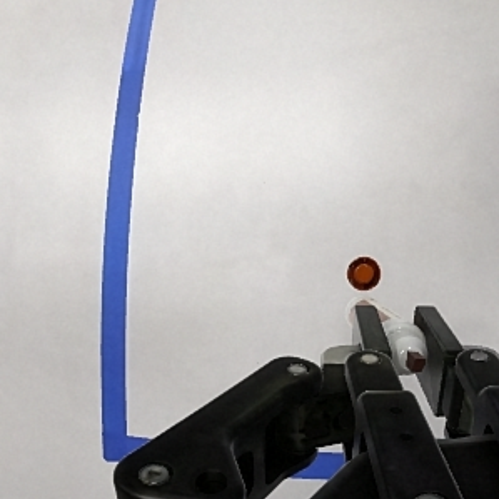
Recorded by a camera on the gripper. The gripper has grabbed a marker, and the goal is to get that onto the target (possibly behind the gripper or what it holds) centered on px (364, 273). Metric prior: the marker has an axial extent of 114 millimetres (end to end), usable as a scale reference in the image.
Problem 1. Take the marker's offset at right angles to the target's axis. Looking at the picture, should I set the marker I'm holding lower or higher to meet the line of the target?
higher
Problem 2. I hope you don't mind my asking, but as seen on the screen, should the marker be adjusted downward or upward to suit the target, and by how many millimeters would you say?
Upward, 19.8 mm
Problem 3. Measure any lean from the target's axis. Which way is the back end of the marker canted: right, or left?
It's canted right.
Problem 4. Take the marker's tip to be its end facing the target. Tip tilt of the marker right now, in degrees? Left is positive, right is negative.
+5.7°
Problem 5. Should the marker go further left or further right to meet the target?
right
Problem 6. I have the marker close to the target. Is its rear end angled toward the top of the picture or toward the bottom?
Bottom
